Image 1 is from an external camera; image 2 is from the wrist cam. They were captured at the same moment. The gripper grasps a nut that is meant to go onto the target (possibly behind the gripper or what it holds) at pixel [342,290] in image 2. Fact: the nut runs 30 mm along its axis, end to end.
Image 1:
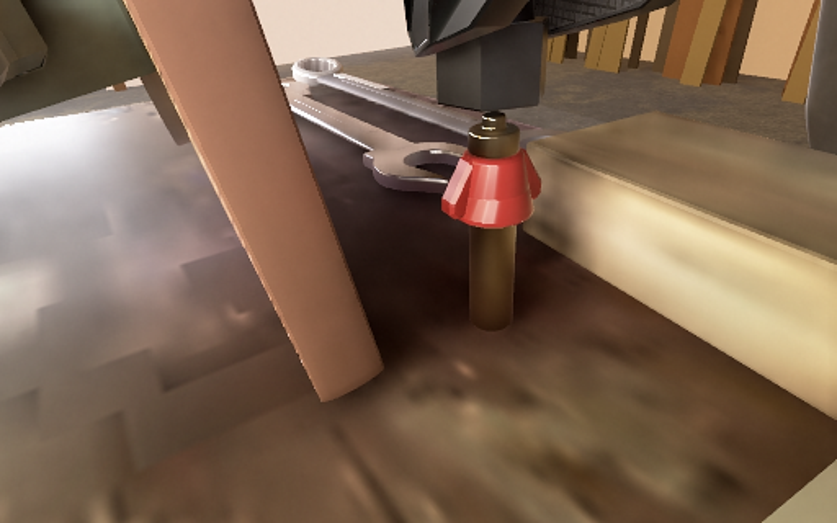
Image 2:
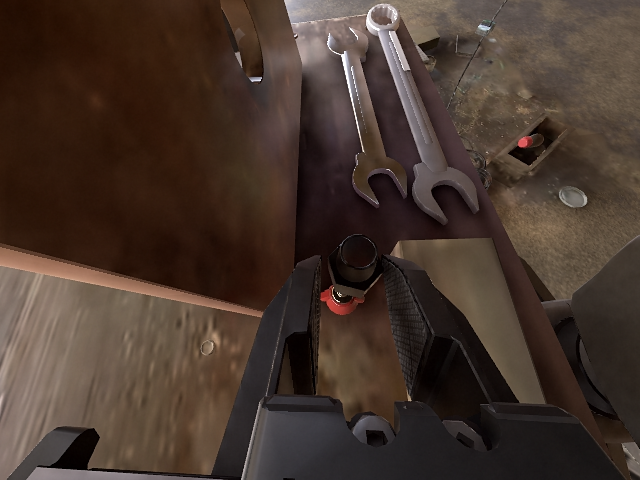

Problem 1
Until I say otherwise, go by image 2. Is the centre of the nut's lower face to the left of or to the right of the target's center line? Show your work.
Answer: Lower end at [352, 273], target at [342, 290]
Gap along the axis ≈ 0.6 mm
Pushed straight on, it lands at [352, 274]
Its miss has a component of 10.3 px right
Scale that way ≈ 2.05 px/mm
Offset = 10.3 / 2.05 = 5.0 mm
Answer: Right
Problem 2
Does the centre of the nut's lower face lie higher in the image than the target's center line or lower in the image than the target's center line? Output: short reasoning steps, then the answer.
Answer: Lower end at [352, 273], target at [342, 290]
Gap along the axis ≈ 0.6 mm
Pushed straight on, it lands at [352, 274]
Its miss has a component of 16.3 px toward the top of the picture
Scale that way ≈ 2.02 px/mm
Offset = 16.3 / 2.02 = 8.1 mm
Answer: Higher
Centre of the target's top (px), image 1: [493, 113]
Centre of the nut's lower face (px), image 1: [492, 99]
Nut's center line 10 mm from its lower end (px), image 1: [492, 51]
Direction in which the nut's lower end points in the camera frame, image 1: [0.05, 0.88, 0.48]
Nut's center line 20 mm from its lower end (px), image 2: [356, 260]
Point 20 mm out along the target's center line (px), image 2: [344, 280]
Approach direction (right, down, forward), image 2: [0.06, 0.39, 0.92]
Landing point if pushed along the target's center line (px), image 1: [491, 102]
